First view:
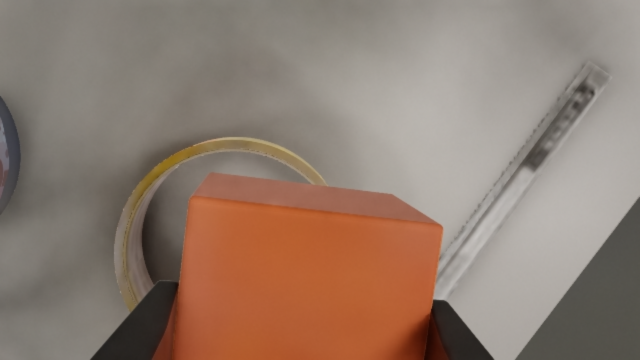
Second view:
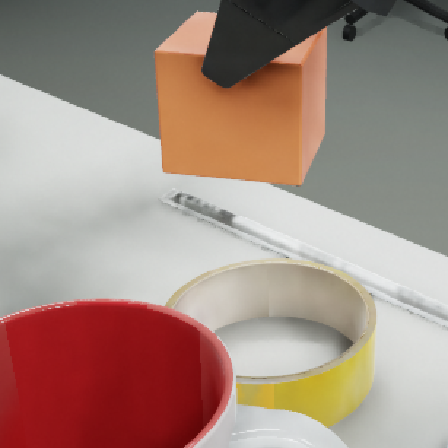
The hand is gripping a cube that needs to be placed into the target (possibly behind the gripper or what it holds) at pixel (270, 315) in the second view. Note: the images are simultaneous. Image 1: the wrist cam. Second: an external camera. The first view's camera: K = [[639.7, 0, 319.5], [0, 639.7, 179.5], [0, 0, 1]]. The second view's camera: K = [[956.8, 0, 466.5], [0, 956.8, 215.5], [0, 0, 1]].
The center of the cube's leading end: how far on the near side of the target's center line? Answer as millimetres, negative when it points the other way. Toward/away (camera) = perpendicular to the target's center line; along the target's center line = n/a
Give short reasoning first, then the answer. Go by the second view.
The second view: leading end at x=248, y=152, target at x=270, y=315
The first view: leading end at x=290, y=278, target at x=236, y=257
Let g be the gap along the axis, d the offset away from the second view's camera, and s the offset to the right in the second view
s ≈ -7.5 mm
In the second view it looks 64.2 mm out along the axis: 0.82 g + 0.58 d + 0.01 s = 64.2
In the first view it looks 15.4 mm across the axis (right is positive): 0.95 d + 0.32 s = 15.4
Solving: g = 65.1 mm, d = 18.7 mm
=> -18.7
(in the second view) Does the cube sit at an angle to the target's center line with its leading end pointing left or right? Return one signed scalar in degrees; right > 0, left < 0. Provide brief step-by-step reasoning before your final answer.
Leading end at x=248, y=152
20 mm back along its center line: x=247, y=105
If it were straight, that would be at x=247, y=105
The difference has a component of 0.1 px left
At about 2.67 px/mm, that's 0.1 / 2.67 = 0.0 mm
Its rear end leans asin(0.0 / 20) = 0° that way
=> 0
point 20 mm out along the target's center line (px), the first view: x=233, y=271
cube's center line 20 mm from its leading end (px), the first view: x=294, y=299
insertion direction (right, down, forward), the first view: [-0.08, -0.11, 0.99]
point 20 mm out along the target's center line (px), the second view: x=269, y=275
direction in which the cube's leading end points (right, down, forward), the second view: [-0.09, 0.88, 0.47]
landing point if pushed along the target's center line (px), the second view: x=251, y=290
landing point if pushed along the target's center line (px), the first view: x=284, y=231
